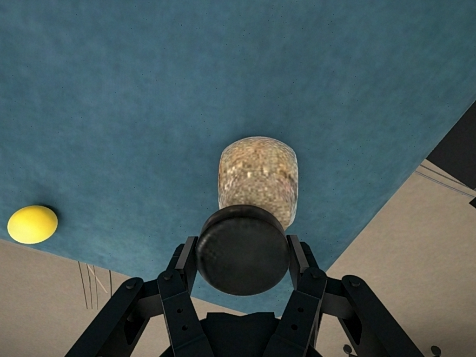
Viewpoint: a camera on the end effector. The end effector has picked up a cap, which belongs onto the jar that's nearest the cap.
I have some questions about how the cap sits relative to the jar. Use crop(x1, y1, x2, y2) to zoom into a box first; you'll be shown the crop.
crop(140, 130, 320, 310)
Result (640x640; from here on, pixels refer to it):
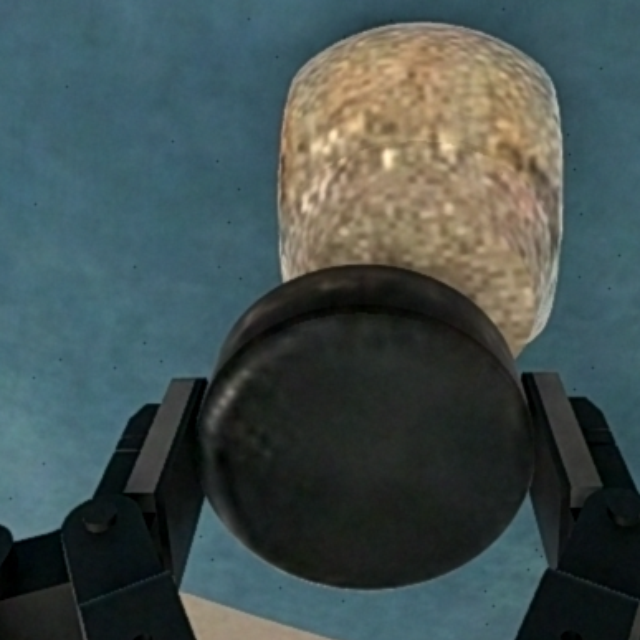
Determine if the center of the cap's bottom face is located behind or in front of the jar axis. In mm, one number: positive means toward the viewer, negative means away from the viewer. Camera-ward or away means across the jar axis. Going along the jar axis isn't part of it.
-8
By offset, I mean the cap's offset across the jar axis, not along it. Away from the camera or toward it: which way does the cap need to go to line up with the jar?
toward
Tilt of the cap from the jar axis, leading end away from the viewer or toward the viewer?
Away
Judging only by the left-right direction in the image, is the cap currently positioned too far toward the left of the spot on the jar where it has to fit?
Yes
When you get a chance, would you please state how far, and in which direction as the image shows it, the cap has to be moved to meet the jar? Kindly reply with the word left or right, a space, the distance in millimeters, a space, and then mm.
right 10 mm
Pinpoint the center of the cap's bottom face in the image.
(365, 402)
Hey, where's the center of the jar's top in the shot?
(416, 310)
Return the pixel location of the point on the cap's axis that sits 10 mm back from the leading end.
(364, 432)
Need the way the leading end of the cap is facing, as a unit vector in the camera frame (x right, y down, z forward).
[0.03, -0.33, 0.94]
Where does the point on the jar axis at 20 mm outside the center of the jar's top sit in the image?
(415, 370)
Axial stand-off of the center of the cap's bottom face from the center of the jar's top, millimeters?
22 mm
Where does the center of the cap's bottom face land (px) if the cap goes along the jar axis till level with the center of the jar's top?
(371, 334)
